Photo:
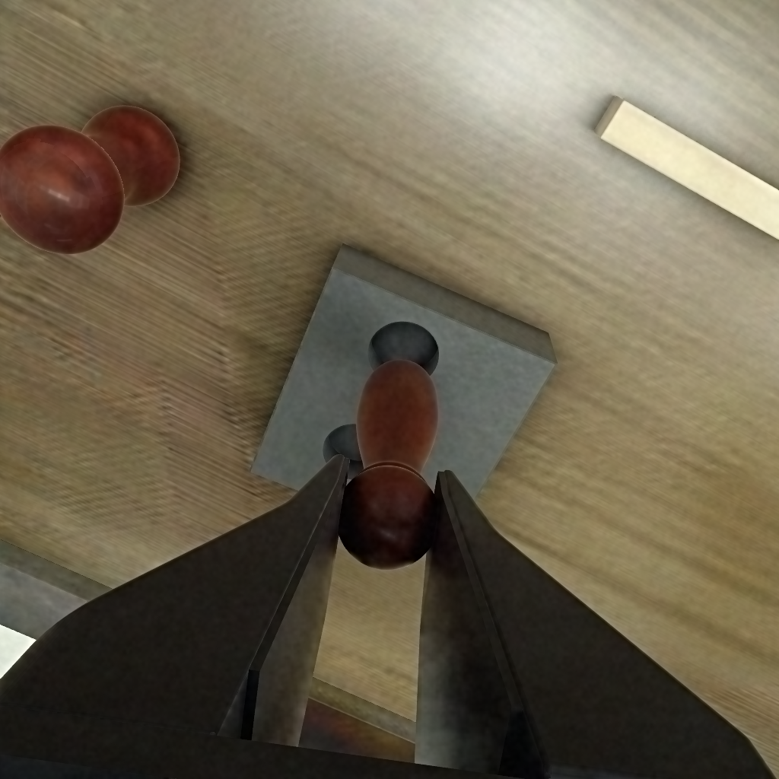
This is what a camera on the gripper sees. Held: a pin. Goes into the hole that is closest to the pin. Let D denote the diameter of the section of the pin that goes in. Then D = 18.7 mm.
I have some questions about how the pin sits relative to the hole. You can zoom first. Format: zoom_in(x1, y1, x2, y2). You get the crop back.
zoom_in(260, 310, 590, 640)
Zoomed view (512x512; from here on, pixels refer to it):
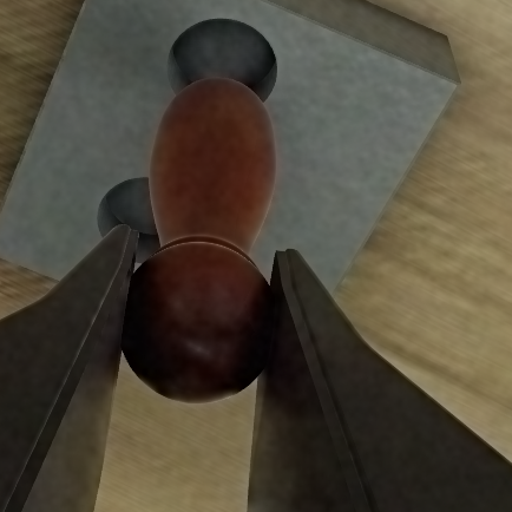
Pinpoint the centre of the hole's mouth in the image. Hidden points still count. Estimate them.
[221, 69]
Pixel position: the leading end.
[217, 123]
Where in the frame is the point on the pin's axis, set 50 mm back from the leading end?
[203, 263]
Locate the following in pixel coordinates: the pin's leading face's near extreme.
[223, 75]
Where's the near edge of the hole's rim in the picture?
[228, 18]
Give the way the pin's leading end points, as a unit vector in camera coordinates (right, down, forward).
[0.05, -0.34, 0.94]
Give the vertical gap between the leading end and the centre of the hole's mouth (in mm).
17.5 mm
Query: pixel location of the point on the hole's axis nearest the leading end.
[216, 114]
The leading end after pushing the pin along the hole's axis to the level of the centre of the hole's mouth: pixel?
[223, 78]
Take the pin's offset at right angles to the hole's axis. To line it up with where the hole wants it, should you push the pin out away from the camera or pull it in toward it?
Pull in
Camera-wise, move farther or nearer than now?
Nearer
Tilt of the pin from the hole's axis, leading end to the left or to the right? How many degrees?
0 degrees
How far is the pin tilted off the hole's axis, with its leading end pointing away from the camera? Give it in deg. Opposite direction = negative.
7
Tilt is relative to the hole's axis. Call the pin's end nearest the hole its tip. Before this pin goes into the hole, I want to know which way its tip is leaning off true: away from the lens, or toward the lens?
Away from the lens
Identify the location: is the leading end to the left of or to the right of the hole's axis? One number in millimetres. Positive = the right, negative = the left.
0.4
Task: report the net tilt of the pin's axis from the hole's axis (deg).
7 degrees
